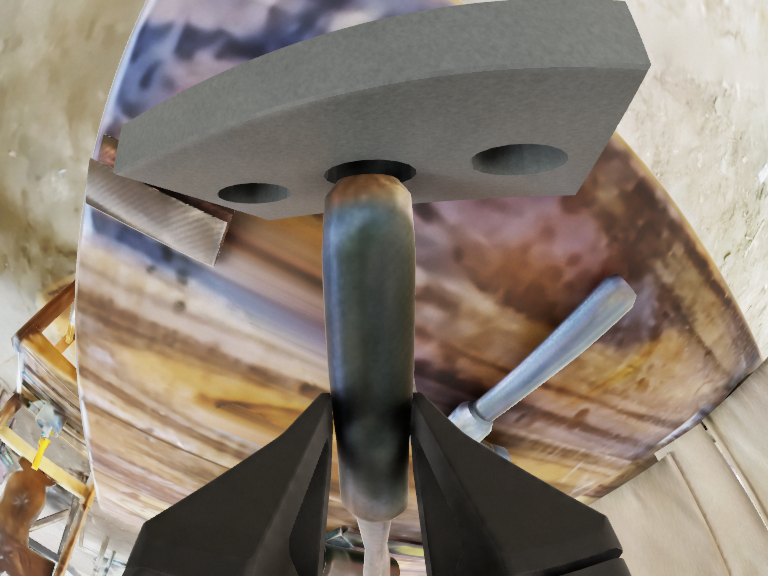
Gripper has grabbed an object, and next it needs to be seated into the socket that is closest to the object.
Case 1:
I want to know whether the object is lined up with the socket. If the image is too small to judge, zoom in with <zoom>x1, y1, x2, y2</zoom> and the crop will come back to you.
<zoom>90, 90, 520, 520</zoom>
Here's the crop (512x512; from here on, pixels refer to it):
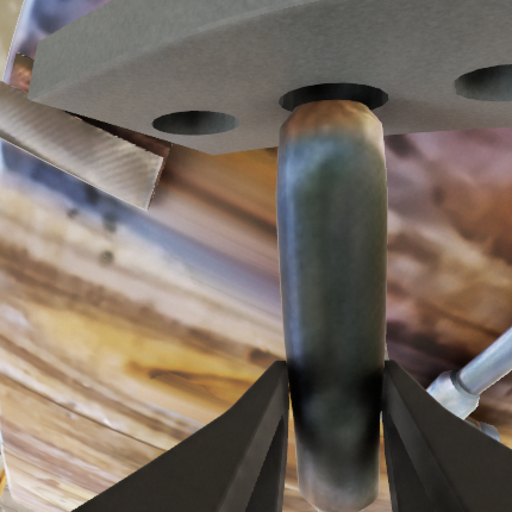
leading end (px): (330, 108)
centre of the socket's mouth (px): (333, 100)
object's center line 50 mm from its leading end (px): (333, 303)
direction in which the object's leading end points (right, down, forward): [-0.02, -1.00, -0.02]
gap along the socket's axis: 1.0 mm
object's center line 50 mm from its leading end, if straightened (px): (331, 305)
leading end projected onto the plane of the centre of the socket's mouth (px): (330, 105)
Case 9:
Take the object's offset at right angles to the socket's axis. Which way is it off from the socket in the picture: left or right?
Left
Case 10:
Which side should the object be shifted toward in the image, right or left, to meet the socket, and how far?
Right, 0.7 mm
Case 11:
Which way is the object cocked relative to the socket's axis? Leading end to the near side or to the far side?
near side
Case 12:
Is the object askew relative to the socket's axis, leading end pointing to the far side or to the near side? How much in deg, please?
near side, 3 degrees
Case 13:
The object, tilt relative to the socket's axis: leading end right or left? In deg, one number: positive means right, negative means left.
0
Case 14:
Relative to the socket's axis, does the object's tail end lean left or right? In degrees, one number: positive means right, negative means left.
0
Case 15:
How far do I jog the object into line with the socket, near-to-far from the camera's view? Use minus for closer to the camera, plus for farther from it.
-3.2 mm
